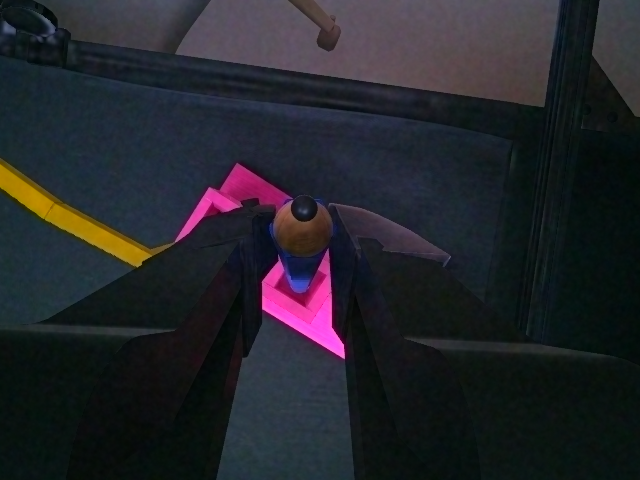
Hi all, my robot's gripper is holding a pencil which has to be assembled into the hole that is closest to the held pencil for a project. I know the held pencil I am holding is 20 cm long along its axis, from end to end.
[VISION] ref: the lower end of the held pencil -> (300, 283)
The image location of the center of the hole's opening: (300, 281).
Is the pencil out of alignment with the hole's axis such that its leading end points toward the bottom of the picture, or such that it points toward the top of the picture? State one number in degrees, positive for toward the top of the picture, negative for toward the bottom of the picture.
-11
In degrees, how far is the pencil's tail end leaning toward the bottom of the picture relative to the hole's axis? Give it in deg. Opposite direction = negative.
-11
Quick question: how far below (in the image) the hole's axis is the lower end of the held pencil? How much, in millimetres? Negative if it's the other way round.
0.5
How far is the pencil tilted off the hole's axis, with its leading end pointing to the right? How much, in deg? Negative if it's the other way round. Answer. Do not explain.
2
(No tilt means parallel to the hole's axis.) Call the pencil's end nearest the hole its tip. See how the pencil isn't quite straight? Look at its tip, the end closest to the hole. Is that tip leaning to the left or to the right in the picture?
Right
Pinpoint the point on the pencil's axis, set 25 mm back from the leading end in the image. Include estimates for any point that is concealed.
(300, 280)
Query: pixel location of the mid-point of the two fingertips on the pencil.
(302, 218)
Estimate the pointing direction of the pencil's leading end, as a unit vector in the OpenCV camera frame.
[-0.04, 0.14, 0.99]
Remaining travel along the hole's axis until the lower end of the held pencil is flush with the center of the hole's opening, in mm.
Hard to tell when looking along the axis: probably 0 to 20 mm. A side view would settle it.
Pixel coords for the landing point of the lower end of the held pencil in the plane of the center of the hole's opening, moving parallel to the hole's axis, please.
(299, 282)
